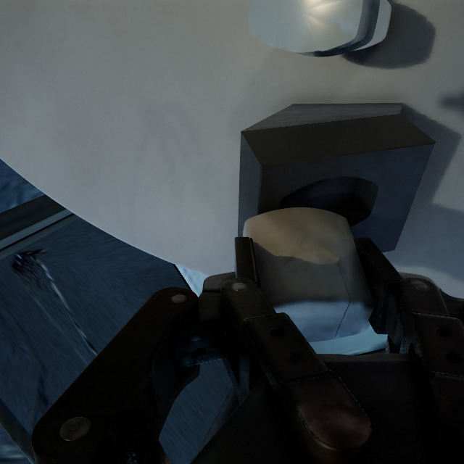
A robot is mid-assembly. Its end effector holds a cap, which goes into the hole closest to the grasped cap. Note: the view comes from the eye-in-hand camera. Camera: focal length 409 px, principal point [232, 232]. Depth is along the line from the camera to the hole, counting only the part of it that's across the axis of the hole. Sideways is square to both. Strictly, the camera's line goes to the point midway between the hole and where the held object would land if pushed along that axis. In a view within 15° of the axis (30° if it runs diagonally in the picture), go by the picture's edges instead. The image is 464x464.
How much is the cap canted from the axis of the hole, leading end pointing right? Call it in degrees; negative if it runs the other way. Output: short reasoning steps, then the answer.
Leading end at [294, 232]
30 mm back along its center line: [305, 288]
If it were straight, that would be at [322, 281]
The difference has a component of 18.1 px left
At about 2.6 px/mm, that's 18.1 / 2.6 = 7.0 mm
Its rear end leans asin(7.0 / 30) = 13° that way, so its leading end points right
Final answer: +13
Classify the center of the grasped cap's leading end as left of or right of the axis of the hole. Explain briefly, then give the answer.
Leading end at [294, 232], hole at [327, 208]
Gap along the axis ≈ 5.9 mm
Pushed straight in, it lands at [289, 223]
Its miss has a component of 40.4 px left
Scale that way ≈ 2.27 px/mm
Offset = 40.4 / 2.27 = 17.8 mm
Final answer: left
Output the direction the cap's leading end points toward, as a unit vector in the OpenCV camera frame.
[-0.04, -0.72, 0.69]
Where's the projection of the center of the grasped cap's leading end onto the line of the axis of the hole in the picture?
[333, 216]
